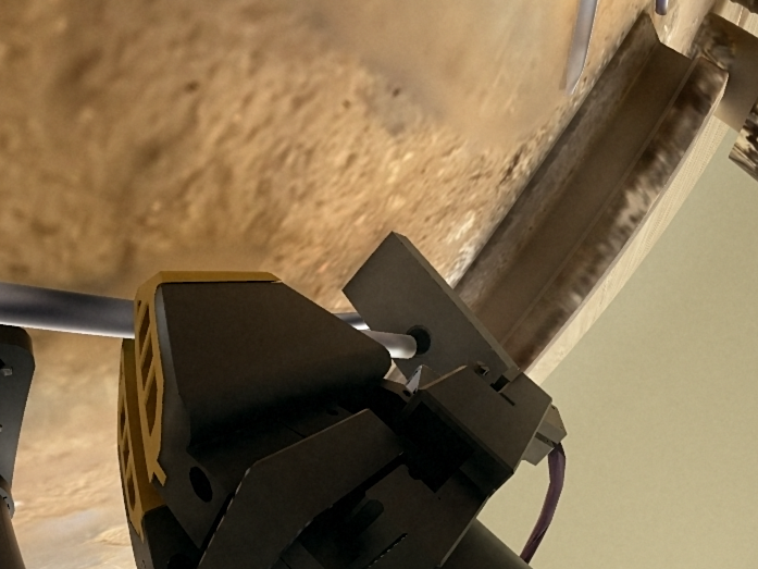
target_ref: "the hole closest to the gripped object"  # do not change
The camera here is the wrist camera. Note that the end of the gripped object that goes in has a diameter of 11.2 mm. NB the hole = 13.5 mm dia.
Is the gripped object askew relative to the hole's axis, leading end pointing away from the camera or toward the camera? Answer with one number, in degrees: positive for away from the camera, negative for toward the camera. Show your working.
If it were straight, the gripped object would be seen about 30° from end-on
It's seen about 39° from end-on
Its rear end leans 39 - 30 = 9° away from the camera, so its leading end points toward the camera
Final answer: -9

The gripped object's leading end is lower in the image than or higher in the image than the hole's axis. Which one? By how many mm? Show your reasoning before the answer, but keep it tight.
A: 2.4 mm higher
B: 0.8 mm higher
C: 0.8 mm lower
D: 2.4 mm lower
Leading end at x=407, y=346, hole at x=418, y=341
Gap along the axis ≈ 10.4 mm
Pushed straight in, it lands at x=417, y=346
Its miss has a component of 4.7 px down in the image
Scale that way ≈ 1.98 px/mm
Offset = 4.7 / 1.98 = 2.4 mm
Final answer: D

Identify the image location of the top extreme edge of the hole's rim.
x=417, y=327

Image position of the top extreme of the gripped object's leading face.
x=407, y=335

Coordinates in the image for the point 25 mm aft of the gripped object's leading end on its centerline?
x=371, y=343

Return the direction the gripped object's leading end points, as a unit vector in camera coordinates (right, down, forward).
[0.68, 0.11, 0.72]

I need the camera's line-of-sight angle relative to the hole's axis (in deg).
28
